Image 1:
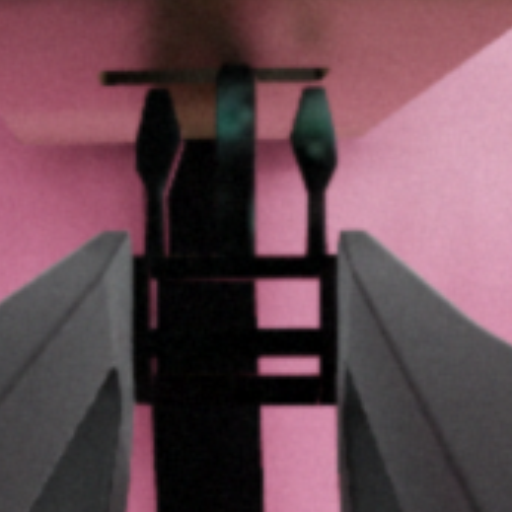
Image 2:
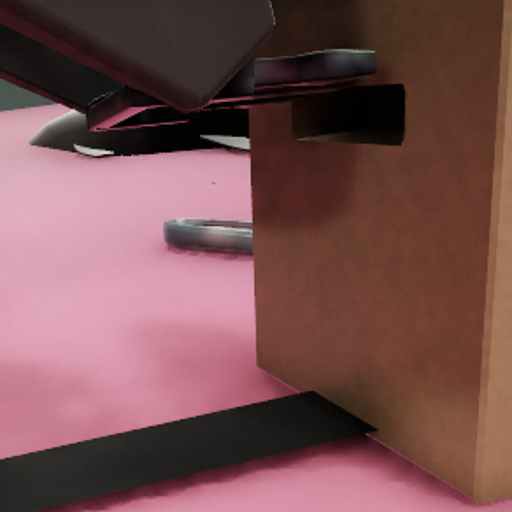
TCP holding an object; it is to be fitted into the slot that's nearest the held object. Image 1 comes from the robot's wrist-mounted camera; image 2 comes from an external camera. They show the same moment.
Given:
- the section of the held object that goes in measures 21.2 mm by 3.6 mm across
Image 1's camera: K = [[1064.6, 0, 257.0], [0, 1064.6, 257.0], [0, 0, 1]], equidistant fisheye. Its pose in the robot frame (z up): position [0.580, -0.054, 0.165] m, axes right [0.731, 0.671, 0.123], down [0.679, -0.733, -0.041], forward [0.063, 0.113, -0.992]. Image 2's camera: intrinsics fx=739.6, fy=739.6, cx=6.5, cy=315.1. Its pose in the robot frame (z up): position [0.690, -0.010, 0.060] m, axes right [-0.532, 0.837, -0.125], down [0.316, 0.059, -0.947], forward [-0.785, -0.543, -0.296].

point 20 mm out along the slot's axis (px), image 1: (219, 255)
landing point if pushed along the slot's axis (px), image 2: (351, 75)
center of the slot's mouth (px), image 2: (341, 114)
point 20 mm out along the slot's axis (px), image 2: (214, 134)
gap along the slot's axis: 0.2 mm
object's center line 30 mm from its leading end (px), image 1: (235, 350)
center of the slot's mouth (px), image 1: (213, 76)
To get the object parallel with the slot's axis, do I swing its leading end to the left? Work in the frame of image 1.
yes
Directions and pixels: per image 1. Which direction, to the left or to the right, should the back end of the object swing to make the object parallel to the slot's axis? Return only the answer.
right
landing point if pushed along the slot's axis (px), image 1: (236, 65)
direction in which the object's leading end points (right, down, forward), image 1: [0.00, -1.00, 0.08]
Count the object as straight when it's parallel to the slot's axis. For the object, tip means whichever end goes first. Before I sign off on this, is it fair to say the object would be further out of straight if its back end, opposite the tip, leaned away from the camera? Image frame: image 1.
No
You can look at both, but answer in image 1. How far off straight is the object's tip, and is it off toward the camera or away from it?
3°, away from the camera
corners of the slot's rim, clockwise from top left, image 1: (97, 71), (332, 67), (320, 81), (100, 85)
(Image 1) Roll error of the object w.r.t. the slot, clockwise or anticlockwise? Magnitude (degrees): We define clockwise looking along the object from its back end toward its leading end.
anticlockwise, 9°
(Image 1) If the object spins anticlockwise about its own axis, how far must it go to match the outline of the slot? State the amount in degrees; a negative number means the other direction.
-9
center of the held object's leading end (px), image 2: (350, 75)
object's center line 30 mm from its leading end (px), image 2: (145, 94)
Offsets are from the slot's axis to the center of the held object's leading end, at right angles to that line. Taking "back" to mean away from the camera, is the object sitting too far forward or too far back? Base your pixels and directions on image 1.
too far forward
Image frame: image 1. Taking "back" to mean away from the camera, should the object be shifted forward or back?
back
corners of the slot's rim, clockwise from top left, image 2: (291, 89), (405, 83), (403, 146), (292, 139)
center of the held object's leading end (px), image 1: (236, 67)
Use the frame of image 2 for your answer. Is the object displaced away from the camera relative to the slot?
No
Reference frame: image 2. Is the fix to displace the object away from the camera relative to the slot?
Yes
